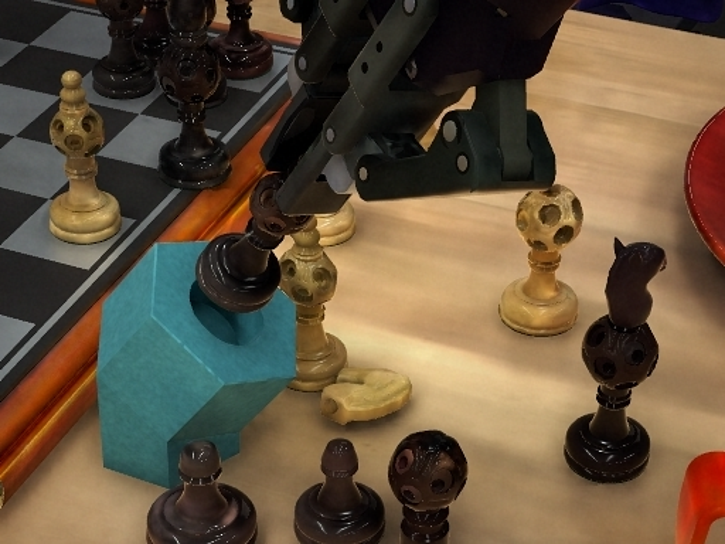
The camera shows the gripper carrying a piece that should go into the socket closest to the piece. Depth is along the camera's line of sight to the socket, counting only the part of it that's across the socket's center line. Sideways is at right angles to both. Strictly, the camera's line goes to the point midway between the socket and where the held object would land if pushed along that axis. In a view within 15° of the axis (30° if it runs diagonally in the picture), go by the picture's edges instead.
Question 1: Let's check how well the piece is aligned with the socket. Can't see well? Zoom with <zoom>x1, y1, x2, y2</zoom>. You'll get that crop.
<zoom>80, 150, 350, 420</zoom>
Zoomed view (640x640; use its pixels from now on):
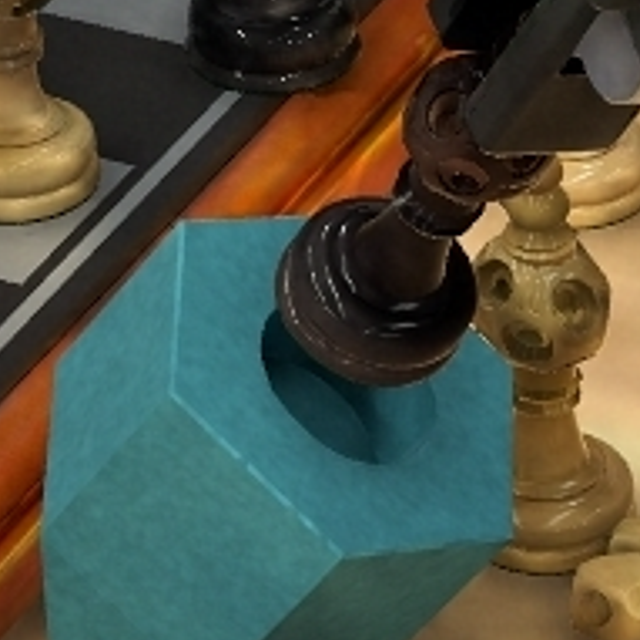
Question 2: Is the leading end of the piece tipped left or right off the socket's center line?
right
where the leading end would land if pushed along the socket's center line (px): x=309, y=367
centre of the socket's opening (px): x=349, y=378
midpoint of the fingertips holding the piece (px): x=518, y=82
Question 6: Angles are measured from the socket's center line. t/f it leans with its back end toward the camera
true
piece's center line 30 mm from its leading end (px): x=445, y=182
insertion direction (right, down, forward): [-0.57, 0.57, 0.59]
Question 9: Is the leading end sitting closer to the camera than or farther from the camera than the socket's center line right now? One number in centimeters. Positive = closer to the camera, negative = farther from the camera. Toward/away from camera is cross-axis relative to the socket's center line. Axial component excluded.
0.44
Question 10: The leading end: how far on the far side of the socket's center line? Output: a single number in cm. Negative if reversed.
-0.44
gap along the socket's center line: 1.53 cm
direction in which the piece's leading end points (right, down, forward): [-0.40, 0.56, 0.73]
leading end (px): x=366, y=306
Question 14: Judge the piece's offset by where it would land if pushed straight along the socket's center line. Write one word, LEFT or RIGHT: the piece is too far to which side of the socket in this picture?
LEFT
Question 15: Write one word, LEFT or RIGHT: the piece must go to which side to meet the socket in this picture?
RIGHT
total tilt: 13°
